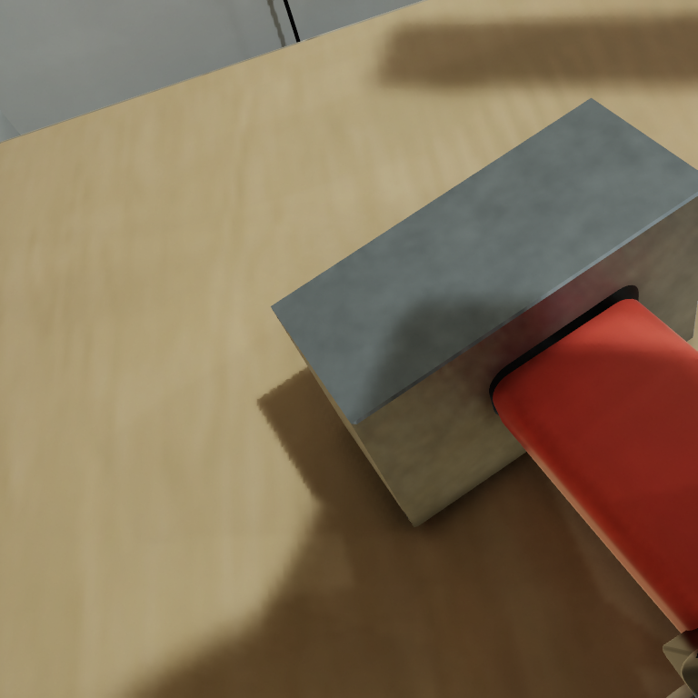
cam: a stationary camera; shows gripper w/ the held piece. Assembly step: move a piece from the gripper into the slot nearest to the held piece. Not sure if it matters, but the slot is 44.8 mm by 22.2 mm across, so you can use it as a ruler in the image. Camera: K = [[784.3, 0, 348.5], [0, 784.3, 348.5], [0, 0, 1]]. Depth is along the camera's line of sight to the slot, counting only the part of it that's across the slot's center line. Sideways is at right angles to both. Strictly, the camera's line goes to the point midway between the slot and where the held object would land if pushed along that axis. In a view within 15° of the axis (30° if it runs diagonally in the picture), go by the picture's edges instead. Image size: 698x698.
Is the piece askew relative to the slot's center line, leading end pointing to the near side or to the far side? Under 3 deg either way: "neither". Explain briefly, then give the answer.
If it were straight, the piece would be seen about 64° from end-on
It's seen about 56° from end-on
Its back end leans 64 - 56 = 8° to the near side, so its leading end points to the far side
Answer: Far side

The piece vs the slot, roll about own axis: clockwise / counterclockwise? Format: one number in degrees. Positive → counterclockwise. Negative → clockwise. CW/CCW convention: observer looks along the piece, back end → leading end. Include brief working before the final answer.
Across its leading end, its midline runs from [496, 411] to [641, 315]
Matched to the slot, that would run from [495, 409] to [641, 318]
So it's rolled about 3° counterclockwise
Answer: 3

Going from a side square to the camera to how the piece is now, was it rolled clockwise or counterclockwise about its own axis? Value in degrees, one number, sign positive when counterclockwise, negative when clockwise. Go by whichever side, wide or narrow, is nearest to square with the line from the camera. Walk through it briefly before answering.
Across its leading end, its midline runs from [496, 411] to [641, 315]
Square to the camera, that would run from [505, 422] to [635, 302]
So it's rolled about 16° clockwise
Answer: -16

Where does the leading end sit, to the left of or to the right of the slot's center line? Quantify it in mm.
1.3 mm left

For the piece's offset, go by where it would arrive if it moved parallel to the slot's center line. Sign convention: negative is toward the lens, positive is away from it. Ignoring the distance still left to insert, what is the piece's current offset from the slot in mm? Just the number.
1.4

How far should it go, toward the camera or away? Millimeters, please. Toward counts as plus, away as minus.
+1.4 mm
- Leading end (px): [569, 363]
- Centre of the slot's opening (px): [565, 352]
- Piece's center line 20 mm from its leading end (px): [621, 415]
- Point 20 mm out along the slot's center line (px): [621, 407]
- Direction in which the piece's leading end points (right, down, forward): [-0.40, -0.58, 0.71]
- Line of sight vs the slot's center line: 64 deg
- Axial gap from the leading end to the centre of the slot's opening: 2.2 mm
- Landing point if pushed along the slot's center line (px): [563, 357]
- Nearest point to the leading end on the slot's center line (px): [571, 358]
